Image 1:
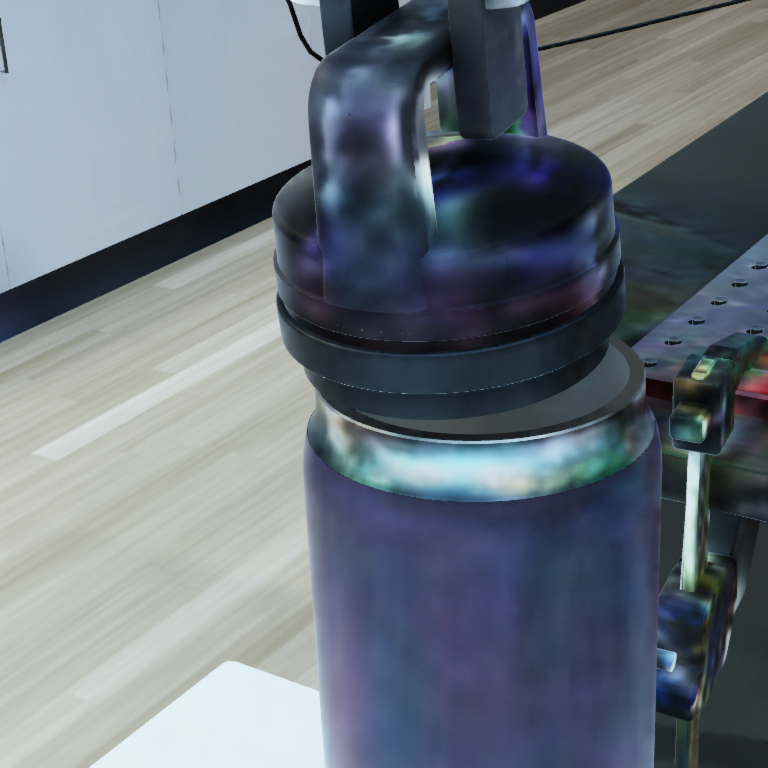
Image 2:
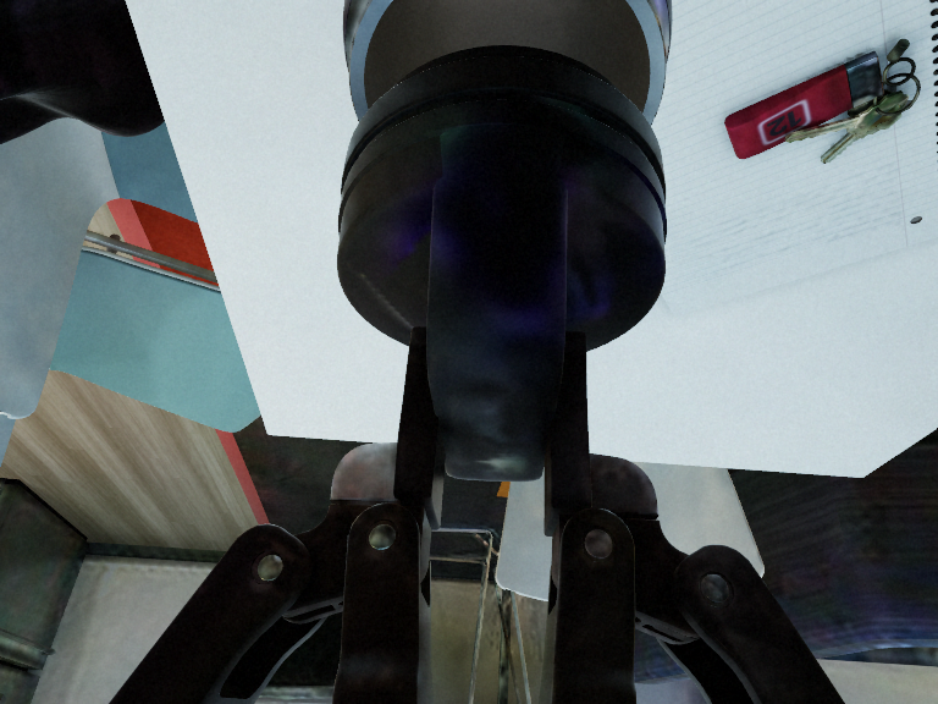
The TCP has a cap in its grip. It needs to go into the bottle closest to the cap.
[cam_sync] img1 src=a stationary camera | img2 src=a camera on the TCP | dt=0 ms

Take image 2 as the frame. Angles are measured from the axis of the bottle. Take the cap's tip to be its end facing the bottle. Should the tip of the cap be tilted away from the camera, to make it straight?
Yes
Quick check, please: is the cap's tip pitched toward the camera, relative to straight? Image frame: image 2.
Yes
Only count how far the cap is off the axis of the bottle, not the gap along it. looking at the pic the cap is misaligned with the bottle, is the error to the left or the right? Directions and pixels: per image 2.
to the left
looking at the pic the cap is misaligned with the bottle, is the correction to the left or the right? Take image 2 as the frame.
to the right
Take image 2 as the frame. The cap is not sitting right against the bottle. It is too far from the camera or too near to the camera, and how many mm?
Too far from the camera, by 12.1 mm.
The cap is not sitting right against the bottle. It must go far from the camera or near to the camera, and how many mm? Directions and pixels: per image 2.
Near to the camera, by 12.1 mm.
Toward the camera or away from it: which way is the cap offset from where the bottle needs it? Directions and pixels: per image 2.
Away
